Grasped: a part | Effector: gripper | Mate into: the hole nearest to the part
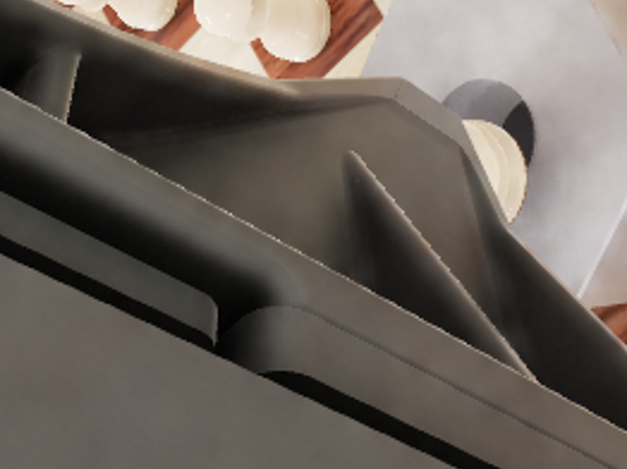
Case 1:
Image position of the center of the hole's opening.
(481, 139)
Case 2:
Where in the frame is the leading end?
(476, 182)
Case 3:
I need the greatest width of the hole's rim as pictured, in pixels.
121 px
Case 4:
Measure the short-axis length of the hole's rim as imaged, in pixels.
104 px
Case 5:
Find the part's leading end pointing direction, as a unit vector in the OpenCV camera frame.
[0.57, 0.06, 0.82]
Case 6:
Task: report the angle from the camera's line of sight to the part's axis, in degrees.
34 degrees
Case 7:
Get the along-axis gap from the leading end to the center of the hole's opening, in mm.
5.9 mm
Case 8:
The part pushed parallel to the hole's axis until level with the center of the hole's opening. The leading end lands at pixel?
(496, 183)
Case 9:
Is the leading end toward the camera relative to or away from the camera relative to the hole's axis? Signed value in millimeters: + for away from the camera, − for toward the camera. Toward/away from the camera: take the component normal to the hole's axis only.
-3.3
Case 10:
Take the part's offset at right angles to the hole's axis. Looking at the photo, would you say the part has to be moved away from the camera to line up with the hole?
Yes
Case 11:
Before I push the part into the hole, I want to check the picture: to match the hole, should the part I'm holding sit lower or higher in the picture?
higher
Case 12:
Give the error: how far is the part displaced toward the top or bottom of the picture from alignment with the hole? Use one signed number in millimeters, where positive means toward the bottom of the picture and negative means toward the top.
+6.5 mm
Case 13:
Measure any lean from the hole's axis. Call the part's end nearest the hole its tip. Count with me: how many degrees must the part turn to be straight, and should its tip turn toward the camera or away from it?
4 degrees, away from the camera.
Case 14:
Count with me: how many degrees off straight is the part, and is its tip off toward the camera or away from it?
4 degrees, toward the camera.
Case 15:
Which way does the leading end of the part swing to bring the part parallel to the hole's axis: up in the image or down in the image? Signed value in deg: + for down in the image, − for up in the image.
-3
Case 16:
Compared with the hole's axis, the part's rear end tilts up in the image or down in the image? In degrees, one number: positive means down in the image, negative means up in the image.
-3
